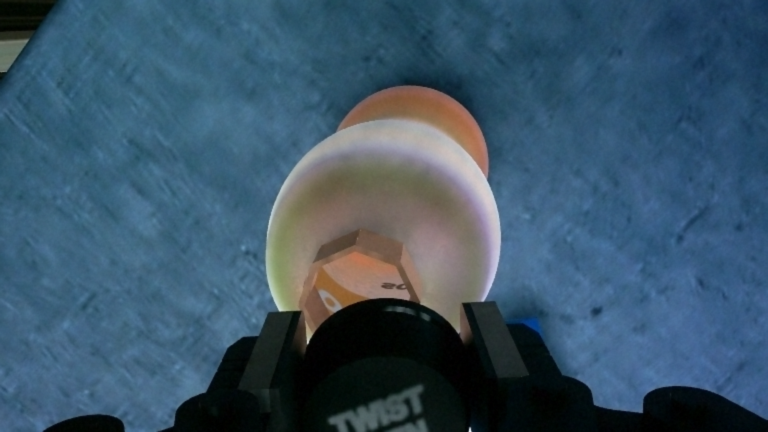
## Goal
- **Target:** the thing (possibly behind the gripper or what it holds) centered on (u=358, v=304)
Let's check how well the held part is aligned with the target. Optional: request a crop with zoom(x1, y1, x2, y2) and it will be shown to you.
zoom(210, 92, 550, 432)
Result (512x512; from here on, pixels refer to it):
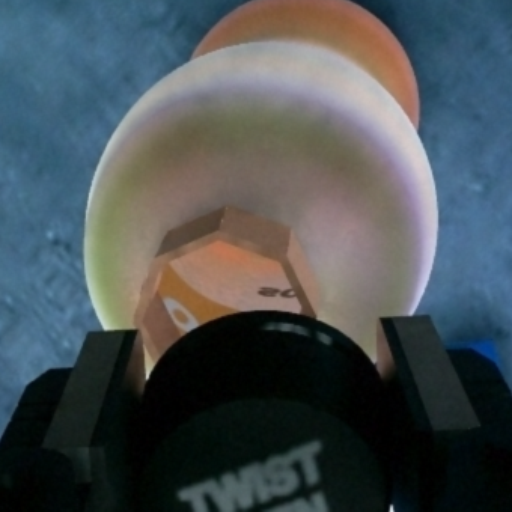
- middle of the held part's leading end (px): (264, 418)
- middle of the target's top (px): (224, 319)
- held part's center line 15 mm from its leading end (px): (266, 491)
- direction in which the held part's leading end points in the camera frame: [-0.01, -0.40, 0.92]
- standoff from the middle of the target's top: 19.5 mm
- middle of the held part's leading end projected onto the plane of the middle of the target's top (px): (273, 359)
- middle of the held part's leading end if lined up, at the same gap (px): (208, 374)

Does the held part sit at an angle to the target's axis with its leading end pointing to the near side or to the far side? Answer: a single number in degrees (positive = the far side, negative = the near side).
-8

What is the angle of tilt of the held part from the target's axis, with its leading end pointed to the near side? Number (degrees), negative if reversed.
+8

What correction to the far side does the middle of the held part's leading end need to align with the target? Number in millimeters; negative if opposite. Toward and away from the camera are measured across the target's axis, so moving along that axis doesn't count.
-4.4

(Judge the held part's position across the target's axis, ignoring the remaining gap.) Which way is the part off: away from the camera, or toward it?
away

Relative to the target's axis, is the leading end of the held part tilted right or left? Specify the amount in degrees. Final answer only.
left, 7°

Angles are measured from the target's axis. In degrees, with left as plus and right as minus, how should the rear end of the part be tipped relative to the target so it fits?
+7°
